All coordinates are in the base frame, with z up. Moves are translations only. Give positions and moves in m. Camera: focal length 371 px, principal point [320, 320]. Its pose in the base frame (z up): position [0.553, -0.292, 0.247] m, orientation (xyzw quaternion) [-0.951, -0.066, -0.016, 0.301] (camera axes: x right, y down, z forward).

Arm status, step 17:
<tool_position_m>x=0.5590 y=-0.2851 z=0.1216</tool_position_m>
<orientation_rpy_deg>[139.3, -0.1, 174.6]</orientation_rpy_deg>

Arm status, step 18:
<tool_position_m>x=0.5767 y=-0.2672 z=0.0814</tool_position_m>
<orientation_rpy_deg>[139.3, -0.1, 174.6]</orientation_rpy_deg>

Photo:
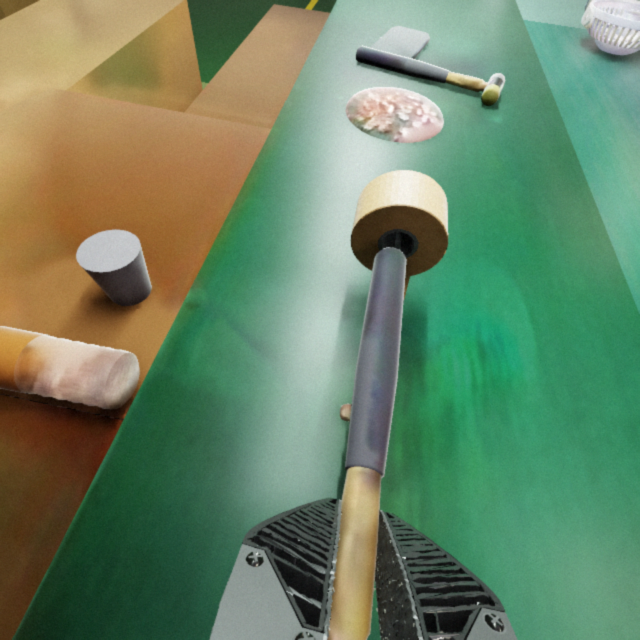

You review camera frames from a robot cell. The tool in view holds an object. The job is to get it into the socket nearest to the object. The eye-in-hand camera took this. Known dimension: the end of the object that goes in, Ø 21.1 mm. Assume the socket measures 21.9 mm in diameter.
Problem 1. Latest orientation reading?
[139.3, -0.1, 174.6]
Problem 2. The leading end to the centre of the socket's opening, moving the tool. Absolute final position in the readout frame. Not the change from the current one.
x=0.5807 y=-0.2581 z=0.0853
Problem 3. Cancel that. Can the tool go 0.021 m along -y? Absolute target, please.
x=0.5767 y=-0.2882 z=0.0814
